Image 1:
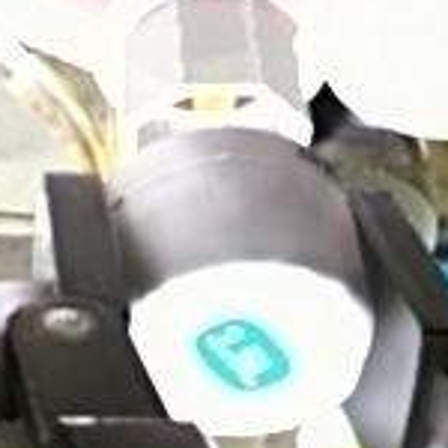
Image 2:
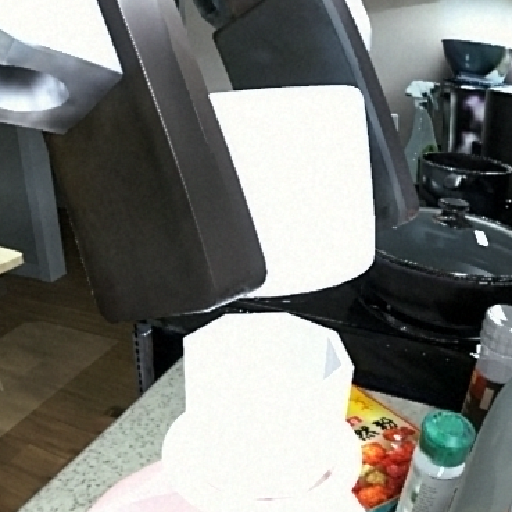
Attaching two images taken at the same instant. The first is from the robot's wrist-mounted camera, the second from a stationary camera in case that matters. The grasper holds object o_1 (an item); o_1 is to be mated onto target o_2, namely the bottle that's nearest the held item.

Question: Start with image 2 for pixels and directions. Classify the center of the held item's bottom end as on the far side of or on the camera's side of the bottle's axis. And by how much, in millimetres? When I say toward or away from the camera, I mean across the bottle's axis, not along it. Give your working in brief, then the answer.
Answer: Image 2: leading end at (256, 258), bottle at (266, 351)
Image 1: leading end at (218, 221), bottle at (212, 151)
Let g be the gap along the axis, d the offset away from image 2's camera, and s the offset to the right in image 2
s ≈ -1.7 mm
In image 2 it looks 12.3 mm out along the axis: 0.86 g + 0.52 d + 0.01 s = 12.3
In image 1 it looks -0.1 mm across the axis (right is positive): 0.9 d + 0.44 s = -0.1
Solving: g = 13.9 mm, d = 0.7 mm
=> Far side, 0.7 mm
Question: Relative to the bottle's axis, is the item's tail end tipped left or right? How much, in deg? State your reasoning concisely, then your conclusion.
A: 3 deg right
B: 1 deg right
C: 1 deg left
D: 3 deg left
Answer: Leading end at (256, 258)
20 mm back along its center line: (243, 107)
If it were straight, that would be at (252, 108)
The difference has a component of 9.1 px left
At about 7.99 px/mm, that's 9.1 / 7.99 = 1.1 mm
Its tail end leans asin(1.1 / 20) = 3° that way, so its leading end points right
=> D
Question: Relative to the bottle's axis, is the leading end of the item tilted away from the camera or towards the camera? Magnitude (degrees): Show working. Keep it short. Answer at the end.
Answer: Leading end at (256, 258)
20 mm back along its center line: (243, 107)
If it were straight, that would be at (252, 108)
The difference has a component of 1.4 px away from the camera
At about 0.83 px/mm, that's 1.4 / 0.83 = 1.7 mm
Its tail end leans asin(1.7 / 20) = 5° that way, so its leading end points towards the camera
=> Towards, 5 deg
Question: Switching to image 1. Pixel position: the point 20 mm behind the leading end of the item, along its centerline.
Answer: (240, 341)
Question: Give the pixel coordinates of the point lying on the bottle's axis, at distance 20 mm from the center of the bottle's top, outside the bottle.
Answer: (224, 267)
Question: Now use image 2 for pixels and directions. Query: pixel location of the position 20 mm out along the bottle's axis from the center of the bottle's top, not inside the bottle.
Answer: (268, 217)
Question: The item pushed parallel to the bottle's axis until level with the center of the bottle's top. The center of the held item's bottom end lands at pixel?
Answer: (254, 349)
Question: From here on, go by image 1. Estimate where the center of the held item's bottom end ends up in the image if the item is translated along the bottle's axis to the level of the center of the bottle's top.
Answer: (210, 141)
